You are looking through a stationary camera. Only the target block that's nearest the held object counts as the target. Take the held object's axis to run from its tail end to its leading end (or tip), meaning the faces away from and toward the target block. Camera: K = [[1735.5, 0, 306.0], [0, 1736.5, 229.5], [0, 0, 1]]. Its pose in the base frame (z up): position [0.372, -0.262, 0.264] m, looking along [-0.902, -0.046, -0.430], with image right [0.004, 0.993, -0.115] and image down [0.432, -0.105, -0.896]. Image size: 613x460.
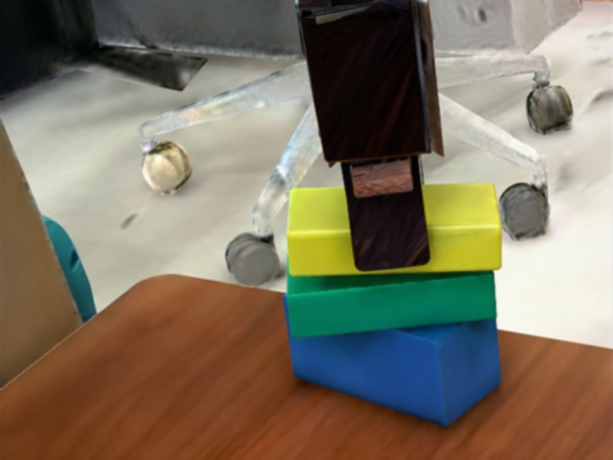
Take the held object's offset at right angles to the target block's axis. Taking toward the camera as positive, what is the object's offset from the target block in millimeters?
4.6 mm

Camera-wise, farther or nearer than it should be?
Nearer

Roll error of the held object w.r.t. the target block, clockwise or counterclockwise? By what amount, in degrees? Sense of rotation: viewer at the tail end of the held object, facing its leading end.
clockwise, 2°

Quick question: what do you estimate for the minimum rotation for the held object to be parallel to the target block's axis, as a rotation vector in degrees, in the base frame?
[4, -1, 0]

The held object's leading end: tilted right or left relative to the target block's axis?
left

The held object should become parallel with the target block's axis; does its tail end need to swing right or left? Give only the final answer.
left

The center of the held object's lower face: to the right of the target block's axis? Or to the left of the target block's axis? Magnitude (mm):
right, 2.2 mm

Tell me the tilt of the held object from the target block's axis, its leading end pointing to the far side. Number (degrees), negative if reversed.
1

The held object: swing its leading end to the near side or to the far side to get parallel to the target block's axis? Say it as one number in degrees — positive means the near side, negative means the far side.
1

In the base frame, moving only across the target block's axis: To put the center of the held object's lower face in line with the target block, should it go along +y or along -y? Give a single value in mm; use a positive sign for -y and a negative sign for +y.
2.2

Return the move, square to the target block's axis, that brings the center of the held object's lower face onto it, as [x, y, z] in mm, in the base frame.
[-4.7, -2.2, 0.0]

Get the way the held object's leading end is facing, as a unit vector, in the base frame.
[-0.02, -0.07, -1.00]

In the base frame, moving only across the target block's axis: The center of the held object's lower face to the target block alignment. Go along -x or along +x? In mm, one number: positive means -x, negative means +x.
4.7

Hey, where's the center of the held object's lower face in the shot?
[394, 251]

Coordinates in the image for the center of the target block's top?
[387, 262]

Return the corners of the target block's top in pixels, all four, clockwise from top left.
[286, 252], [485, 231], [495, 273], [285, 295]

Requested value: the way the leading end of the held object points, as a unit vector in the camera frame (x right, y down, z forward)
[0.05, 0.89, 0.45]

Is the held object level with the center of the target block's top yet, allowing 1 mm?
no

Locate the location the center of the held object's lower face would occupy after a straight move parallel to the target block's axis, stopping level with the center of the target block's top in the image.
[396, 269]

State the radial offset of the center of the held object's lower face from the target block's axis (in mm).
5.2 mm

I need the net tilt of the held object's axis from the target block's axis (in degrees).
4°
